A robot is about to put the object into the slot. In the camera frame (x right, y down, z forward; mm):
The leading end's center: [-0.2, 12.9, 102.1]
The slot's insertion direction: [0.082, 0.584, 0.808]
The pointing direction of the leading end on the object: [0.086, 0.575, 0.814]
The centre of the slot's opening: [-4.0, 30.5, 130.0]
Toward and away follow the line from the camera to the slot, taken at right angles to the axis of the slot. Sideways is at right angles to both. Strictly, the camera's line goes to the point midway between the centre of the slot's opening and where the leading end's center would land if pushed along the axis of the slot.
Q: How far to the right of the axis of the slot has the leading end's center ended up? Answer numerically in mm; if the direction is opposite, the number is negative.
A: 5.8

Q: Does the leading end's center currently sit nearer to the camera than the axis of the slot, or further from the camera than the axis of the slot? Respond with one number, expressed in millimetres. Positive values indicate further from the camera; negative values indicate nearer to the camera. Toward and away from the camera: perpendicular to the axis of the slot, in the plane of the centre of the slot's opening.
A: -3.4

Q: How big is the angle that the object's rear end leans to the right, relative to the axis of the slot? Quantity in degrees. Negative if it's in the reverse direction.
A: 0
